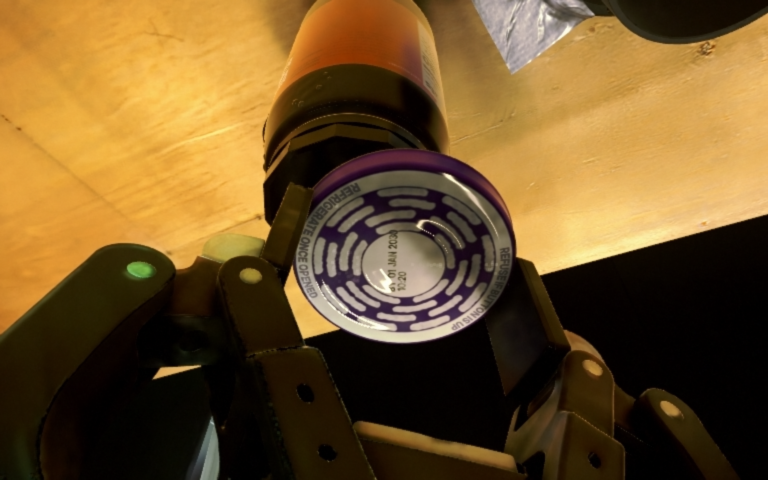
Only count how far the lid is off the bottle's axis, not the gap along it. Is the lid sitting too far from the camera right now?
No

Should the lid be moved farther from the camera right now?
Yes

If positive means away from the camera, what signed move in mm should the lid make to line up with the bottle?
+1.1 mm

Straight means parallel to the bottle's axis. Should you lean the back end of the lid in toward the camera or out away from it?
away

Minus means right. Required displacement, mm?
16.5 mm

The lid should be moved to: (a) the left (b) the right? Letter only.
a

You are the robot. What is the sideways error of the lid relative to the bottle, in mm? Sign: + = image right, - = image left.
+16.5 mm
